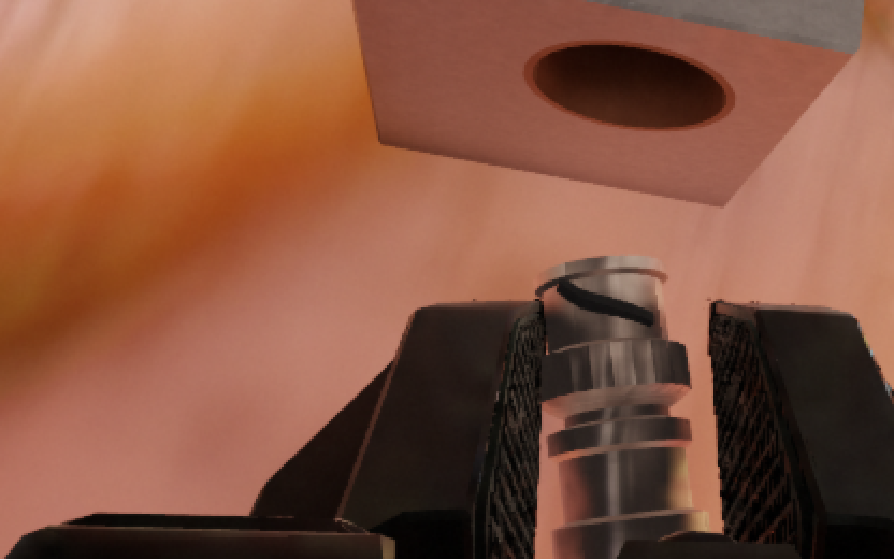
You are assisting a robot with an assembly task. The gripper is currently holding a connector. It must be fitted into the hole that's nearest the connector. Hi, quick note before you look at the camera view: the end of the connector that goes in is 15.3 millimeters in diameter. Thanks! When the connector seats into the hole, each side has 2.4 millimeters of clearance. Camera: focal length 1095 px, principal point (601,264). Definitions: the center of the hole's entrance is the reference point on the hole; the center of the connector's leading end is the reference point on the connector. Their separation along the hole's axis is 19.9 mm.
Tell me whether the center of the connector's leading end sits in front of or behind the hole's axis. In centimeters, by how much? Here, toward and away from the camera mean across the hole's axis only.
0.07 cm in front
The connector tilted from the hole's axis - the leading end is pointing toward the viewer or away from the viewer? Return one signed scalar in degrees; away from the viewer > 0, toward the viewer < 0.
1
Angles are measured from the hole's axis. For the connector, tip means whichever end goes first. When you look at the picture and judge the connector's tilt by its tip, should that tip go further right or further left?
The tip should go further right.
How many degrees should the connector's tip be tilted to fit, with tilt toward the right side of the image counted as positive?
15°
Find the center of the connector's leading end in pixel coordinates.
(600,274)
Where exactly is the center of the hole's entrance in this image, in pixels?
(628,89)
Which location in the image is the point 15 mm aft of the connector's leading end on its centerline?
(618,427)
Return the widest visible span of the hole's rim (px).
196
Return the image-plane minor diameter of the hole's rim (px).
79
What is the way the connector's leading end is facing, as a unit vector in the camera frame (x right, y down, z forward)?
[-0.11, -0.96, 0.26]
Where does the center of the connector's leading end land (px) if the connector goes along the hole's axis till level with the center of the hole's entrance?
(628,87)
